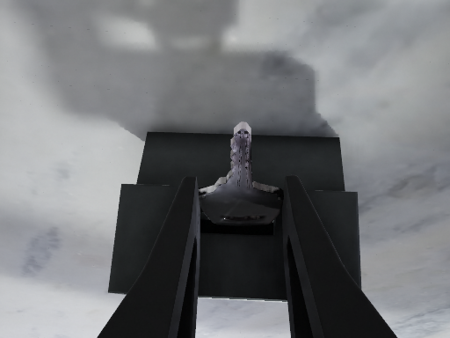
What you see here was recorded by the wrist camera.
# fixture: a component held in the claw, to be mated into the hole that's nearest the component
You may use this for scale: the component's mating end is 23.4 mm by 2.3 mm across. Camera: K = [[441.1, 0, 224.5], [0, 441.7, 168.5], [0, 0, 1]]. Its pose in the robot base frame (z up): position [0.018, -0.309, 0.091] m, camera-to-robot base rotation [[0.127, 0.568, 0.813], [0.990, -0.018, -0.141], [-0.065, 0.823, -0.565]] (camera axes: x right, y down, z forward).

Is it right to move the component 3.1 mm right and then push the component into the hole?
No. That move goes the wrong way. Swing the component's tail end 17 degrees down in the image, pivoting on its leading end. Shift the component 3.1 mm left. Then guide it straight in.
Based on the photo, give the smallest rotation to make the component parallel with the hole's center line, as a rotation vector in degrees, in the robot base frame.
[2, 17, 1]
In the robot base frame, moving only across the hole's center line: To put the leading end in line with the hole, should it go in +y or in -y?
-y
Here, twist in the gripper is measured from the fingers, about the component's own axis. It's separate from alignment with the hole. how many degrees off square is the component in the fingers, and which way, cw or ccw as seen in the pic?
2° cw
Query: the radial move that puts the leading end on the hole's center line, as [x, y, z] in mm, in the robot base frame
[-0.3, -3.1, 0.1]
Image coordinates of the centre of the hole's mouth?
(231, 223)
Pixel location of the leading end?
(240, 222)
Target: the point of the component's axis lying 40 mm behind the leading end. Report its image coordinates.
(242, 142)
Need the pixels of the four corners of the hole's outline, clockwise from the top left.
(187, 211), (275, 215), (275, 235), (186, 232)
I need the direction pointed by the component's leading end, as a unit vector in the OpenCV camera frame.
[0.02, 0.57, 0.82]
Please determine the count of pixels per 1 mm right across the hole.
3.2
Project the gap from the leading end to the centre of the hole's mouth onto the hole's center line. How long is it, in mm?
Unclear from nearly end-on: about 0 to 12 mm. A look from the side would settle it.
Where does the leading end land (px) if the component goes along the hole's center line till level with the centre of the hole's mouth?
(240, 224)
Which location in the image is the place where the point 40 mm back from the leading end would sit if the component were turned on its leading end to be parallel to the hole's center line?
(238, 189)
